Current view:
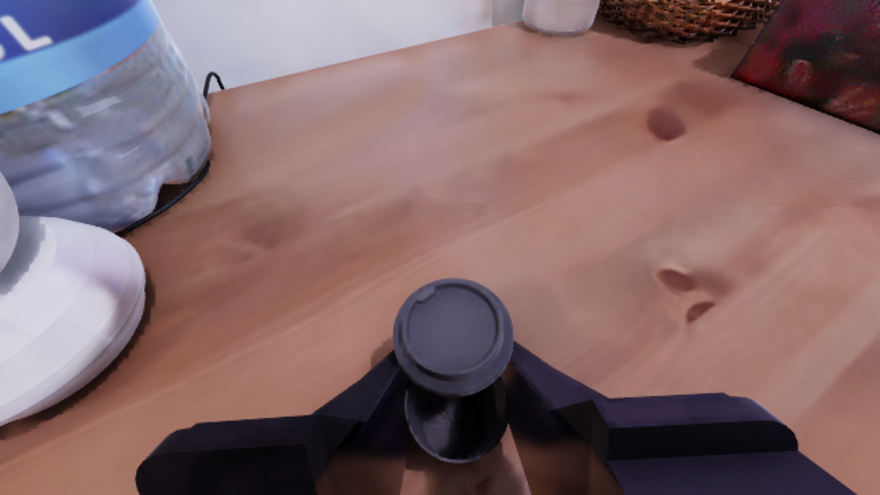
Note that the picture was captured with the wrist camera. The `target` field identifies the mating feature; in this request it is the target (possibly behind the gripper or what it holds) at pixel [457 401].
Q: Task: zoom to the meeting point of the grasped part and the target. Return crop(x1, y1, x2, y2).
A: crop(350, 160, 680, 490)
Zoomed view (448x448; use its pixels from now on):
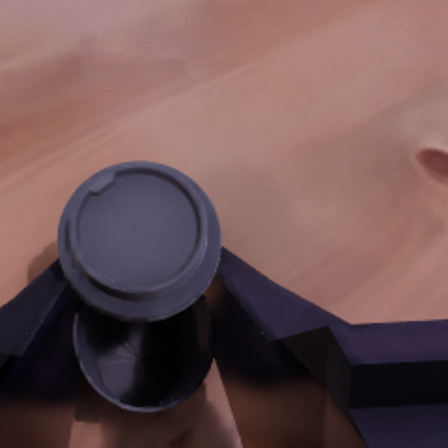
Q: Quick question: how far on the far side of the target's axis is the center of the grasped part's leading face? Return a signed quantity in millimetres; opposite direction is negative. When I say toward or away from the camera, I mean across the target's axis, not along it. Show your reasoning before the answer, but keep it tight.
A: Bottom at [138, 236], target at [144, 328]
Gap along the axis ≈ 6.9 mm
Pushed straight on, it lands at [137, 248]
Its miss has a component of 78.3 px away from the camera
Scale that way ≈ 4.46 px/mm
Offset = 78.3 / 4.46 = 17.6 mm
So: 17.6
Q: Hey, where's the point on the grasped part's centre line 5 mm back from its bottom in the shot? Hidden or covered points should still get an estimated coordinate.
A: [138, 228]
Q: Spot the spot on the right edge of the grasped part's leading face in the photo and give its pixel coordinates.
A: [220, 245]
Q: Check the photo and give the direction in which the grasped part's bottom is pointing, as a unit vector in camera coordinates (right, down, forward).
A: [0.06, 0.58, 0.82]
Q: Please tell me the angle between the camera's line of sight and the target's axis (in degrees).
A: 13°
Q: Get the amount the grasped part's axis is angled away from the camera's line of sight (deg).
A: 21°
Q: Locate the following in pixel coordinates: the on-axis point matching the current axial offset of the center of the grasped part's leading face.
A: [145, 320]
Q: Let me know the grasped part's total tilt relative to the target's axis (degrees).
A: 4°
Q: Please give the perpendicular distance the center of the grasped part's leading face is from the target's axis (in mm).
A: 17.9 mm
